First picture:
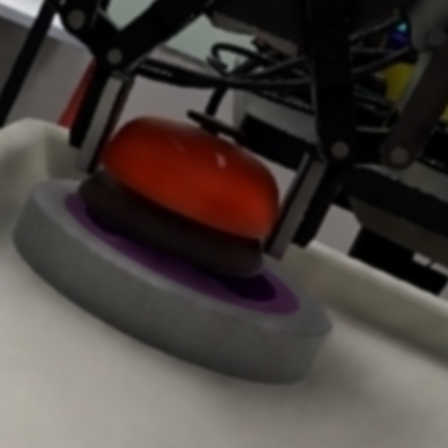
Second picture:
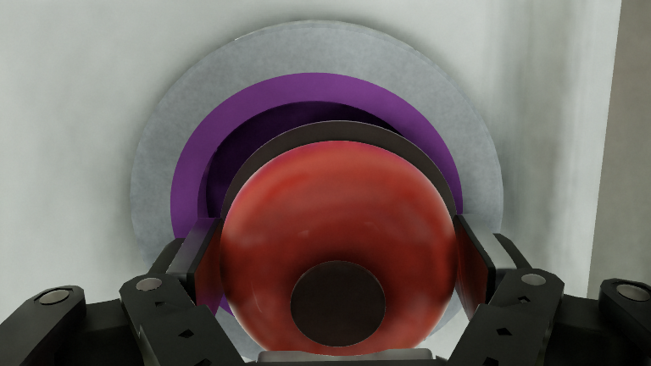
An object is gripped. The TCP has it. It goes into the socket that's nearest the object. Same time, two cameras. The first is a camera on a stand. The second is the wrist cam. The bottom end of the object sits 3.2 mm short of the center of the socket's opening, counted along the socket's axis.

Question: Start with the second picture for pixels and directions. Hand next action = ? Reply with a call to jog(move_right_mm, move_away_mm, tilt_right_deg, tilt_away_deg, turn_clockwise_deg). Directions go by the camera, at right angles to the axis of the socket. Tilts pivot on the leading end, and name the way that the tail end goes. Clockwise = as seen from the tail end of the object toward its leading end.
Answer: jog(-7.0, -3.5, 0, 0, 0)
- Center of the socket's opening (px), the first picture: (179, 248)
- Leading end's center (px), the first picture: (166, 230)
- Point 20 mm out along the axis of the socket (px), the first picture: (202, 198)
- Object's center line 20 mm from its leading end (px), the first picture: (188, 180)
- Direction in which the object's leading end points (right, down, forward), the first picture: [-0.37, 0.91, 0.18]
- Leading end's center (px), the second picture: (338, 231)
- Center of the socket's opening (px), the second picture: (316, 216)
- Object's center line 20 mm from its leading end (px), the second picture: (340, 260)
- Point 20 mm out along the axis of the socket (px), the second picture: (314, 243)
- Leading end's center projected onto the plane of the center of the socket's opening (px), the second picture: (338, 227)
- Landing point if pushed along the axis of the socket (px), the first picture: (163, 238)
